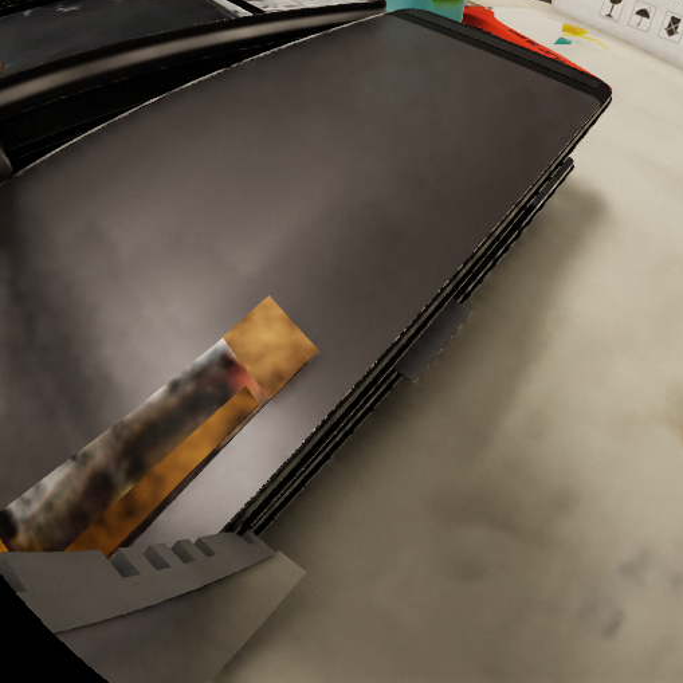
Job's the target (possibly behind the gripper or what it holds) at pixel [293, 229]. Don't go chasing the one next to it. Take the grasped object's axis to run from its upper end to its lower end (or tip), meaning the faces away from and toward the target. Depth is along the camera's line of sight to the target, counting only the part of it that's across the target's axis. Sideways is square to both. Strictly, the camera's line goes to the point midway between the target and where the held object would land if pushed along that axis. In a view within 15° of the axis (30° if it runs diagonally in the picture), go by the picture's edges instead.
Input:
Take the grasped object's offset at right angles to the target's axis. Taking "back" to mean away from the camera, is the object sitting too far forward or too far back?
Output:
too far back
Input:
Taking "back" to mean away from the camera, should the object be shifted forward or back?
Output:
forward
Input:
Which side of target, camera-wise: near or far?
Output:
Far.
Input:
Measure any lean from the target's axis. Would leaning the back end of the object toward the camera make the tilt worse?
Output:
Yes
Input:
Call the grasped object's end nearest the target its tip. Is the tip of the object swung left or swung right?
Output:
It's swung right.
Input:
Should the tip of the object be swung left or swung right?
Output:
It should be swung left.
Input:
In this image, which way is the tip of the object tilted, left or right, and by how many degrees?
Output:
Right, 4 degrees
